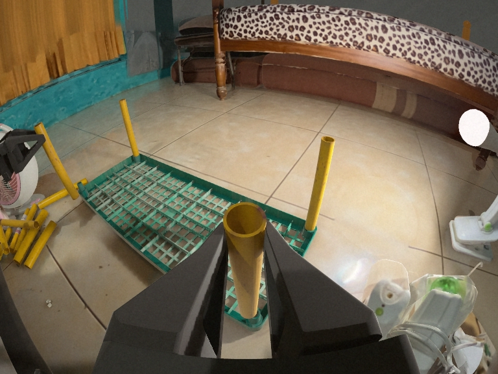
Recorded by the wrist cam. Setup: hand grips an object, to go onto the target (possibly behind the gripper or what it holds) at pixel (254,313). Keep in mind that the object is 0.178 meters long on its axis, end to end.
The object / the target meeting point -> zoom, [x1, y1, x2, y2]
[210, 270, 310, 370]
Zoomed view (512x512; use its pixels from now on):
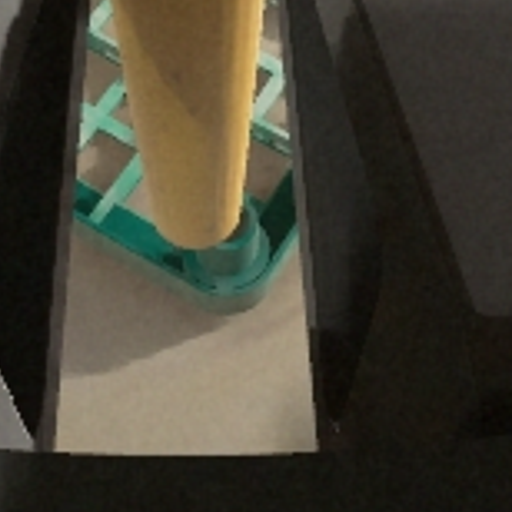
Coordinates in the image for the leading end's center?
(195, 207)
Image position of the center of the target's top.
(226, 221)
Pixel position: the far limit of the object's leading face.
(195, 165)
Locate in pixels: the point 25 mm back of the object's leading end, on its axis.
(194, 180)
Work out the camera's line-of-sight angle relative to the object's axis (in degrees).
13
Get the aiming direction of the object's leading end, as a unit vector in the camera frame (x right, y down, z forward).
[0.01, 0.69, 0.72]
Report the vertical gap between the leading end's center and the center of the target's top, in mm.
38.5
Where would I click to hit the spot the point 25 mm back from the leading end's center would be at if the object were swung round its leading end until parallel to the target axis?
(193, 163)
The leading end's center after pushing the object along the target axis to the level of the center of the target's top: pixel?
(197, 261)
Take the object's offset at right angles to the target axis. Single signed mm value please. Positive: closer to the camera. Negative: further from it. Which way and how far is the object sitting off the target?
10.9
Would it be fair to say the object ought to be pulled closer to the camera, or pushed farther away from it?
pushed
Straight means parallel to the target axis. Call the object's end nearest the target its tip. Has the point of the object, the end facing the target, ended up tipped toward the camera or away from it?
Away from it
